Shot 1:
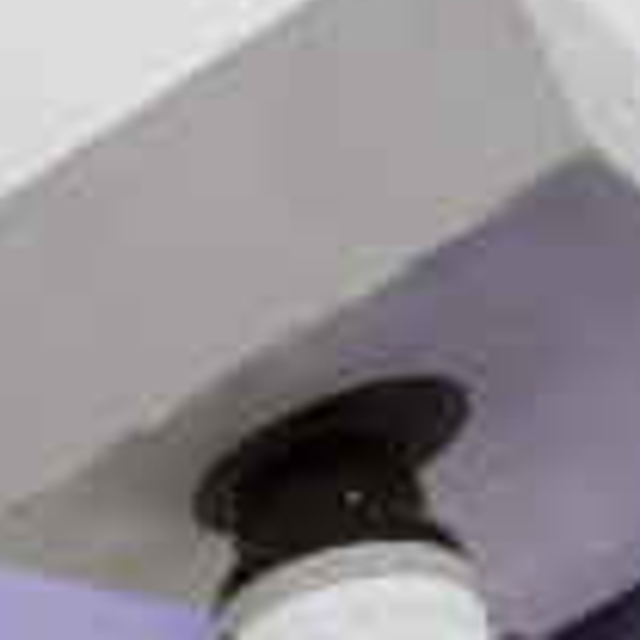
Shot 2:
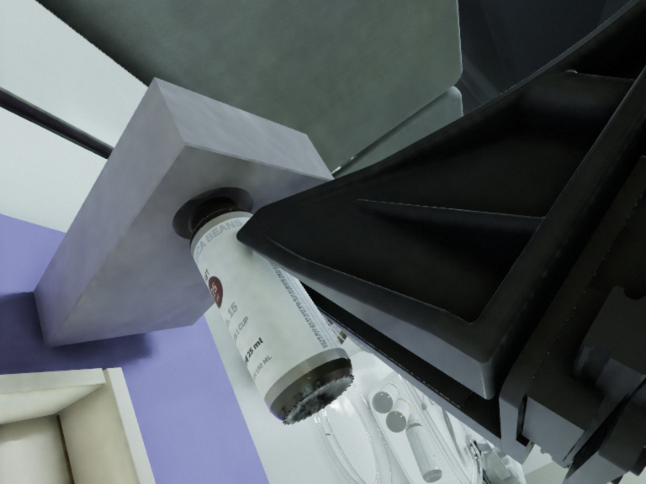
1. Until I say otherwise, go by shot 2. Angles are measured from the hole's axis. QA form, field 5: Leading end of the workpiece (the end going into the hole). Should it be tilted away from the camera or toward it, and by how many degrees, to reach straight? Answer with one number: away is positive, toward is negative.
-10°

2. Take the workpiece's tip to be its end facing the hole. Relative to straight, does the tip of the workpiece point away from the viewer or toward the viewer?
away

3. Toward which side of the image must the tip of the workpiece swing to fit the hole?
Right

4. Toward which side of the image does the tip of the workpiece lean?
Left

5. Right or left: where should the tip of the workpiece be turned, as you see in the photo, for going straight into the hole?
right

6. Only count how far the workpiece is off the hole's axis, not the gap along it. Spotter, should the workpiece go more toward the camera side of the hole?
No

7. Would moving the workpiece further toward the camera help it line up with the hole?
No
